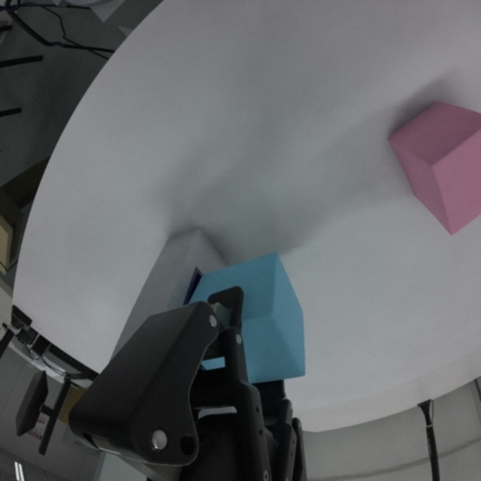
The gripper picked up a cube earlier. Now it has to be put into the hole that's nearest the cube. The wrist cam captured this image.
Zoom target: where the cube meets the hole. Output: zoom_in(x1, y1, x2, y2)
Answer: zoom_in(70, 241, 310, 481)
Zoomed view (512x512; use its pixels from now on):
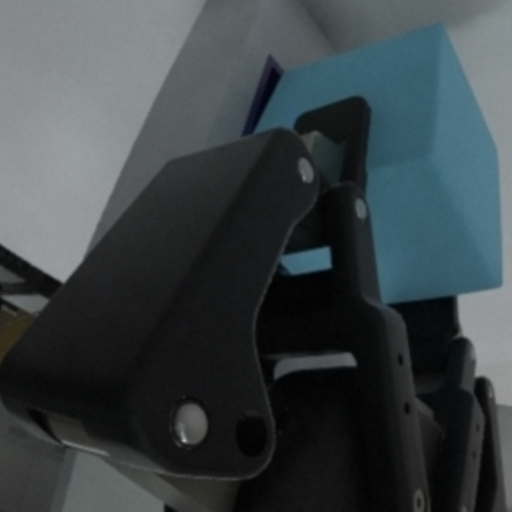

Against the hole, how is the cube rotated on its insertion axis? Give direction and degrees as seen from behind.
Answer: Clockwise 11°

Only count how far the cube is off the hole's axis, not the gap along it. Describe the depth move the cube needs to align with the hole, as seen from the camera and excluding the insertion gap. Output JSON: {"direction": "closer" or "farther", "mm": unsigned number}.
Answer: {"direction": "farther", "mm": 8.0}

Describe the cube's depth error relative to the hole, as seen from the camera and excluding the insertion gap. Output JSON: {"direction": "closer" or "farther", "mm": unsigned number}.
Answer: {"direction": "closer", "mm": 8.0}

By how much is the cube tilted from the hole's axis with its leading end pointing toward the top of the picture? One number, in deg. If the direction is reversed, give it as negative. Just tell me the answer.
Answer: 0

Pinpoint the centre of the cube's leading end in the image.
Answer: (302, 189)

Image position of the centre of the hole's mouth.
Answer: (301, 182)

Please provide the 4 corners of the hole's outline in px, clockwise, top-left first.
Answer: (272, 65), (352, 159), (333, 293), (225, 214)

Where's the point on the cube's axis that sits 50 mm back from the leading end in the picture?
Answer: (442, 159)

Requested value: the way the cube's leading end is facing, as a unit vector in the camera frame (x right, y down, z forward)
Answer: [-0.89, 0.32, 0.33]

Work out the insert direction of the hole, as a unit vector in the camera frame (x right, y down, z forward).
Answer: [-0.88, 0.32, 0.35]

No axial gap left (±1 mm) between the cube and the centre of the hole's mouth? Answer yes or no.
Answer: No

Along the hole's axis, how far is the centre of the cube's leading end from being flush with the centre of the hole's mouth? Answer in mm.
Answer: 4.7 mm

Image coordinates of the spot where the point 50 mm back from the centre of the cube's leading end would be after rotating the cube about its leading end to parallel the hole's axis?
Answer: (442, 160)

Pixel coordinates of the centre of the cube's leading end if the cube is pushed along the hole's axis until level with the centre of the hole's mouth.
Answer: (290, 191)
